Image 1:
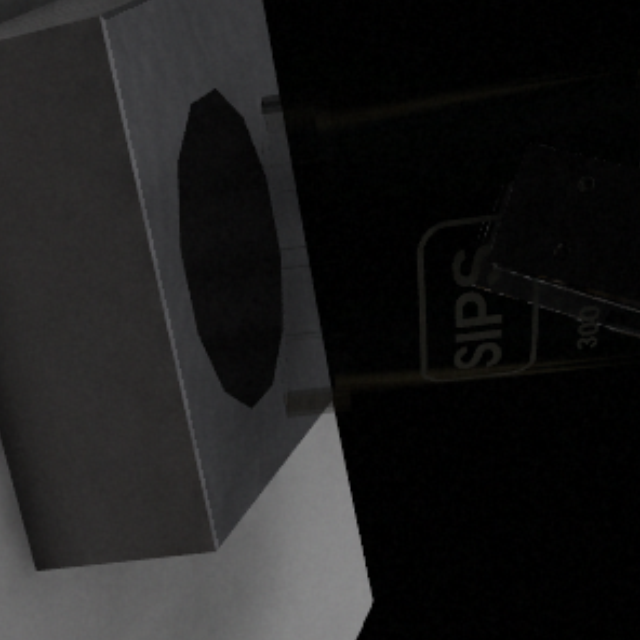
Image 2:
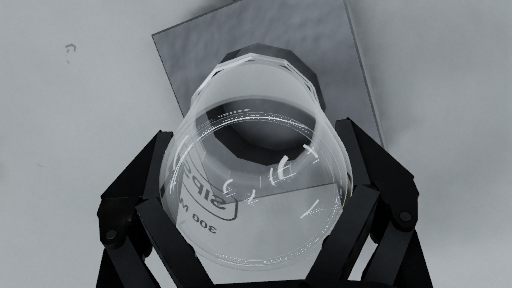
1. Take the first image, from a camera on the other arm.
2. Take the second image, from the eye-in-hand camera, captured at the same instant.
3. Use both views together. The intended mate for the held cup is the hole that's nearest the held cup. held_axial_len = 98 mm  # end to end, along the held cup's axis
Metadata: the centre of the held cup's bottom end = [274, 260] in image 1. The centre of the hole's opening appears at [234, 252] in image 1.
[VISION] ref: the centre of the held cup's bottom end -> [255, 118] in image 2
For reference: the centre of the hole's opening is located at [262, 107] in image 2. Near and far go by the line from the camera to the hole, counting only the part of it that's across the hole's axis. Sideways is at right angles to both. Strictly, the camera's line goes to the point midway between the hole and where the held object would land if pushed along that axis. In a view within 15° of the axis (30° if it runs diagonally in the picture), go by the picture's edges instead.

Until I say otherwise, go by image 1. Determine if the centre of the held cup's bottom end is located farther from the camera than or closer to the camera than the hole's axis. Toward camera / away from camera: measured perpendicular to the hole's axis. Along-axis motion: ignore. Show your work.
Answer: Image 1: leading end at [274, 260], hole at [234, 252]
Image 2: leading end at [255, 118], hole at [262, 107]
Let g be the gap along the axis, d the offset away from image 1's camera, and s the offset downward in image 1
s ≈ 3.8 mm
In image 1 it looks 9.7 mm out along the axis: 0.95 g + 0.32 d = 9.7
In image 2 it looks 7.2 mm out along the axis: 0.35 g - 0.75 d + 0.56 s = 7.2
Solving: g = 10.8 mm, d = -1.7 mm
So: Closer
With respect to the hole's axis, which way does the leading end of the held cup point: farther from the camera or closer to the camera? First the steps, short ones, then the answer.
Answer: If it were straight, the held cup would be seen about 73° from end-on
It's seen about 88° from end-on
Its back end leans 88 - 73 = 15° farther from the camera, so its leading end points closer to the camera
So: Closer
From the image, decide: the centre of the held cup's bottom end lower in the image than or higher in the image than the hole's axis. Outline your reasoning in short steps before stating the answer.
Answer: Leading end at [274, 260], hole at [234, 252]
Gap along the axis ≈ 10.8 mm
Pushed straight in, it lands at [234, 268]
Its miss has a component of 15.7 px down in the image
Scale that way ≈ 4.15 px/mm
Offset = 15.7 / 4.15 = 3.8 mm
So: Lower
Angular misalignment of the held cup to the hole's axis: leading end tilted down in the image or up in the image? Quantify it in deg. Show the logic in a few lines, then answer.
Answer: Leading end at [274, 260]
50 mm back along its center line: [477, 234]
If it were straight, that would be at [473, 225]
The difference has a component of 10.4 px down in the image
At about 4.33 px/mm, that's 10.4 / 4.33 = 2.4 mm
Its back end leans asin(2.4 / 50) = 3° that way, so its leading end points up in the image
So: Up, 3°
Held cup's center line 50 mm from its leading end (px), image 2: [255, 148]
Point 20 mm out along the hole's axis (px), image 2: [253, 116]
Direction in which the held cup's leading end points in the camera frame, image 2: [0.00, -0.35, 0.94]
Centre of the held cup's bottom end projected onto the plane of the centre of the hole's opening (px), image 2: [260, 113]
